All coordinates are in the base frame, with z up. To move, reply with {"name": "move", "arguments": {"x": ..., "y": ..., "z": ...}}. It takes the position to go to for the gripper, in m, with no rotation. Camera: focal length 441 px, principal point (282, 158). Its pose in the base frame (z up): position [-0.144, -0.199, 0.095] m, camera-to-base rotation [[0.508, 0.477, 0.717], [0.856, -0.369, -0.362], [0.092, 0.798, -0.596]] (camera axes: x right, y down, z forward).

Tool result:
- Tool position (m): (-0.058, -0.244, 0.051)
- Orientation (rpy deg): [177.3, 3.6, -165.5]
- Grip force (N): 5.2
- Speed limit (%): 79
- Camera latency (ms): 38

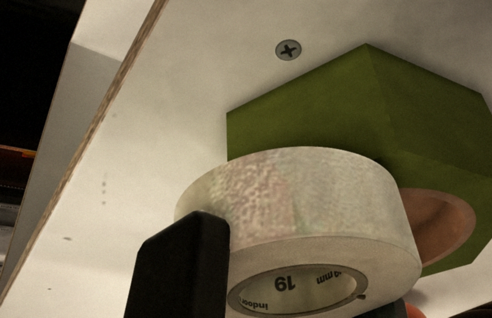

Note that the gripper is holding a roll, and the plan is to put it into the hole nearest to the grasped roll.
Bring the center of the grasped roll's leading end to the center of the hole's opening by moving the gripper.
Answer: {"name": "move", "arguments": {"x": -0.020, "y": -0.236, "z": 0.048}}
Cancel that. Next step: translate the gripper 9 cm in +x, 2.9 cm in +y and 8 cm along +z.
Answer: {"name": "move", "arguments": {"x": 0.032, "y": -0.215, "z": 0.131}}
